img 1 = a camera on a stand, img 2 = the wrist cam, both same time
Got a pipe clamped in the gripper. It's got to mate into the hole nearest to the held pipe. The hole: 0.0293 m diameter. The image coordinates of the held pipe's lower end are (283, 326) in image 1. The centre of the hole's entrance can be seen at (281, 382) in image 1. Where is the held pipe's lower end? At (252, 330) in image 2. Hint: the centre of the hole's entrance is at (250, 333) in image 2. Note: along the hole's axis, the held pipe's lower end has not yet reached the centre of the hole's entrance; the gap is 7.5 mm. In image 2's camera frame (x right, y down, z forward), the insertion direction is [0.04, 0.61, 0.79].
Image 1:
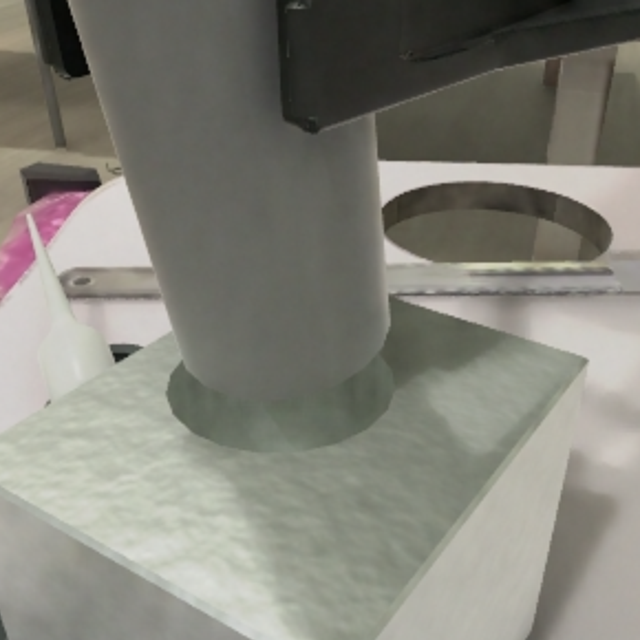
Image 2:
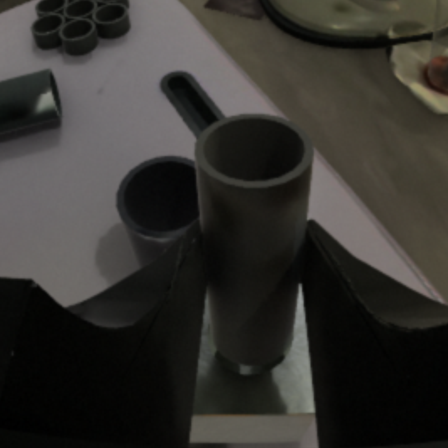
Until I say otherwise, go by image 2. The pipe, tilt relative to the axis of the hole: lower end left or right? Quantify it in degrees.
0°
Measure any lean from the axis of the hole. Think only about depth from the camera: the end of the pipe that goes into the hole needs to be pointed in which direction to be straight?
Away from the camera
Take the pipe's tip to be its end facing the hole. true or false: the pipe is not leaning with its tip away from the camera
true
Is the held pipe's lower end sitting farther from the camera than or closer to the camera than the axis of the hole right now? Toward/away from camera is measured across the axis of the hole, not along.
Closer
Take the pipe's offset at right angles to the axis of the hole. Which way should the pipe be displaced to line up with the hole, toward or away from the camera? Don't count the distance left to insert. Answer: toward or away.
away
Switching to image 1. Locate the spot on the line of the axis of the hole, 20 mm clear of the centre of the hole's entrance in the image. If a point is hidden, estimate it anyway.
(275, 239)
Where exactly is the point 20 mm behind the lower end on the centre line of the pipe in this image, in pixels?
(256, 184)
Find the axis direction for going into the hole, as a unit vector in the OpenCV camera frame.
[-0.02, 0.82, 0.57]
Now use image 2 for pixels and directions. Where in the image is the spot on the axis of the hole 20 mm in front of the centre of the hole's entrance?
(250, 311)
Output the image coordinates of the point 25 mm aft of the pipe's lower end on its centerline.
(252, 284)
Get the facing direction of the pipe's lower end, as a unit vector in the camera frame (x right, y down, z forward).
[0.04, 0.75, 0.66]
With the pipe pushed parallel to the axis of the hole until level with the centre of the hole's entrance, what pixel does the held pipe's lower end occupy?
(251, 338)
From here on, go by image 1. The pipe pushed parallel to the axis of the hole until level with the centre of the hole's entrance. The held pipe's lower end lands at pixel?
(285, 375)
